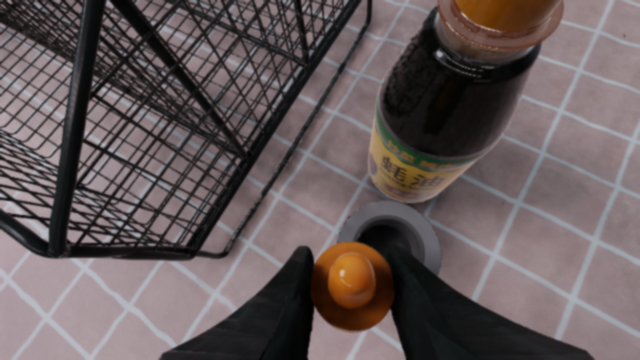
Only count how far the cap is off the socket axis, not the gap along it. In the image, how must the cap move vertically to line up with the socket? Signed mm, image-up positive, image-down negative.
+16.5 mm
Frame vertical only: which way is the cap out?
Toward the bottom
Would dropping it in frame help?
No
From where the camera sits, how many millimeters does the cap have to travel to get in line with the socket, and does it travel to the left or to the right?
19.2 mm, to the right
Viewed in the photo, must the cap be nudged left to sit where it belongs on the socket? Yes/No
No
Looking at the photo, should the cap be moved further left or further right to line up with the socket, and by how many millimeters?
Further right, 19.2 mm
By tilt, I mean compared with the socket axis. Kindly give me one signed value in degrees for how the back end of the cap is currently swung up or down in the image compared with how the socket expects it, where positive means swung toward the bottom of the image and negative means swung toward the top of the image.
-9.3°
